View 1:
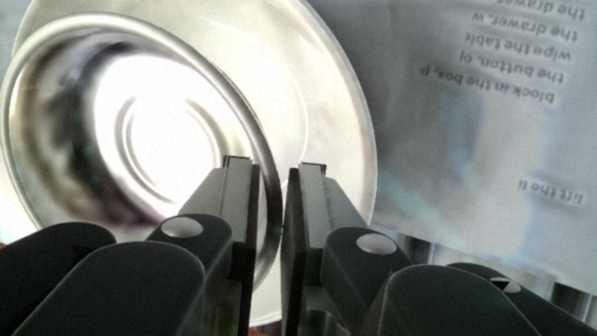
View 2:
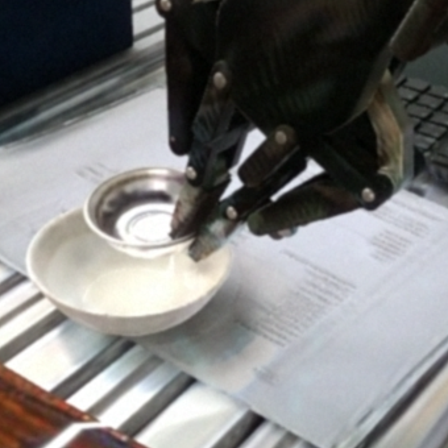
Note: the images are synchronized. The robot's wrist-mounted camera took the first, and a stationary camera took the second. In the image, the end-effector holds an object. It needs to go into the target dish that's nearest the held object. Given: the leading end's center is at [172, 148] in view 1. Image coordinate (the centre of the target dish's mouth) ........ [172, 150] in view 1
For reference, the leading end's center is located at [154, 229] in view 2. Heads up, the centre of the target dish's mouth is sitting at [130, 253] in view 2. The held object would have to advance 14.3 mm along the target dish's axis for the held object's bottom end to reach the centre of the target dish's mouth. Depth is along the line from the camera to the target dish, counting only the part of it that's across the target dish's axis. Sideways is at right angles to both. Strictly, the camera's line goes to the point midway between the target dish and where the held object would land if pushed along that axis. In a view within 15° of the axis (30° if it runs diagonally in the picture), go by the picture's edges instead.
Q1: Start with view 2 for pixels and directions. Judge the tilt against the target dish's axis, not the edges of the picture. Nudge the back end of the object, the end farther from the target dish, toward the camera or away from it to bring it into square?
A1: Away from it
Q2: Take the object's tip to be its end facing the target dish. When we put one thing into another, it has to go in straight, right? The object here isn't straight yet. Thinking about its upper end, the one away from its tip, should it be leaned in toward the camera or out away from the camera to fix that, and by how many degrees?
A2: Out away from the camera, 4 degrees.
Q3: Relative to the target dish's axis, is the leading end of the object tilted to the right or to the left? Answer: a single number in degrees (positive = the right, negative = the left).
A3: 3
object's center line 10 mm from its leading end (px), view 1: [144, 168]
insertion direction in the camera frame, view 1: [0.40, -0.34, 0.85]
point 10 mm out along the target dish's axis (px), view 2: [129, 236]
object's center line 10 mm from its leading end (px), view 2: [153, 212]
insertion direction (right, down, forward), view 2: [-0.05, 0.80, 0.59]
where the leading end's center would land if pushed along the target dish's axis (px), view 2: [155, 253]
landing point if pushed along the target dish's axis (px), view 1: [207, 128]
